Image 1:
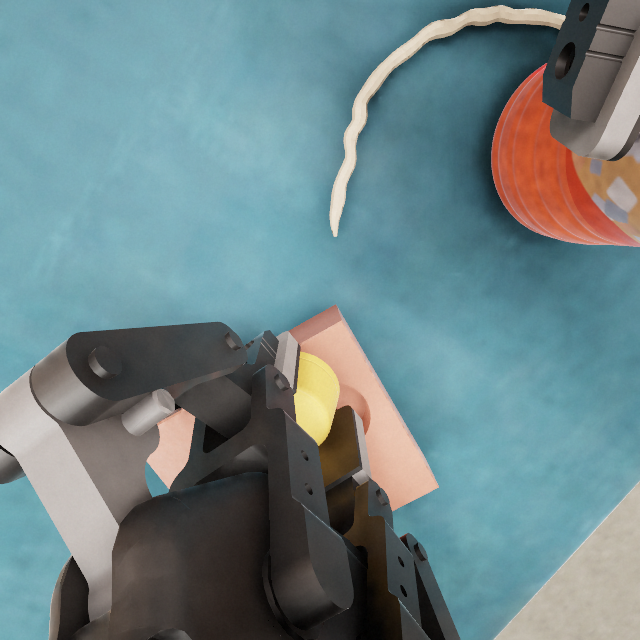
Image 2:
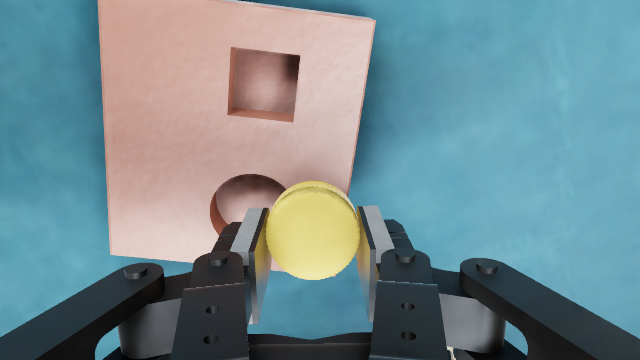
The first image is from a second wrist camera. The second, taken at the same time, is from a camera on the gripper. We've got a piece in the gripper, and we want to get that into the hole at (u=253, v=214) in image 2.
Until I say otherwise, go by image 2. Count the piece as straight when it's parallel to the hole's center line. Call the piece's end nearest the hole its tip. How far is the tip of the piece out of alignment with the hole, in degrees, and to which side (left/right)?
2.7 degrees, right
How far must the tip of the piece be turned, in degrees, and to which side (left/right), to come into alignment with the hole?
2.7 degrees, left
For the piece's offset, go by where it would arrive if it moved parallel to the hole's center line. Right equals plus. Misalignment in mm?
22 mm
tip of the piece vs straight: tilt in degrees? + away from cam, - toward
+17.2°
